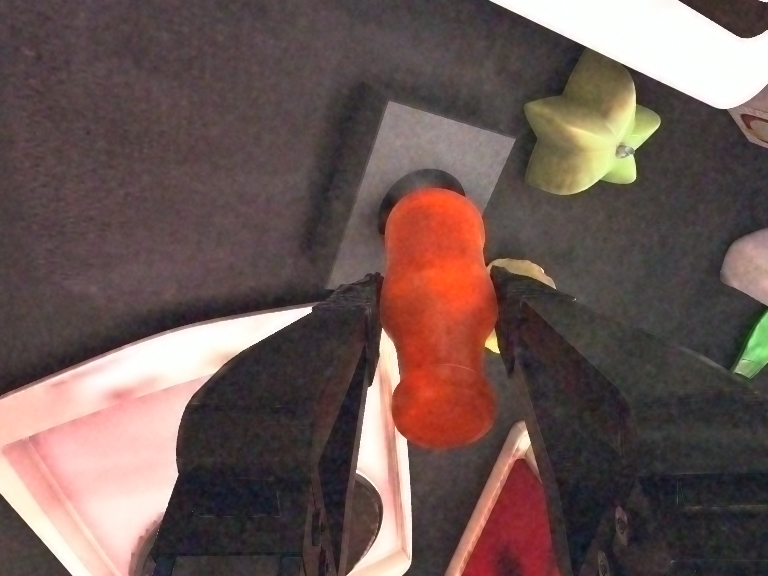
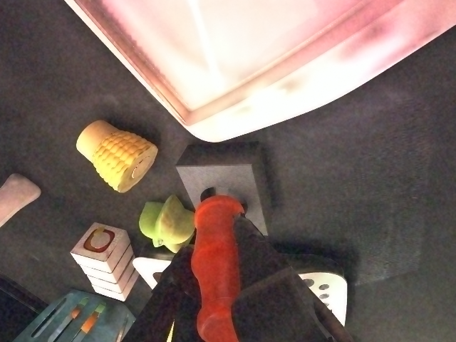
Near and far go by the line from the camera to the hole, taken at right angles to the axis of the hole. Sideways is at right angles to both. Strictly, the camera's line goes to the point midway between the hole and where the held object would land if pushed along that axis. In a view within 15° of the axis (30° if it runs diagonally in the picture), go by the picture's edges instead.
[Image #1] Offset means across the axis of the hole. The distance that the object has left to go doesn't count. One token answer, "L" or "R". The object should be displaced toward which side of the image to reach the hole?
R

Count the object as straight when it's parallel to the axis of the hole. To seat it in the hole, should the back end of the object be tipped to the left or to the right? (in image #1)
right
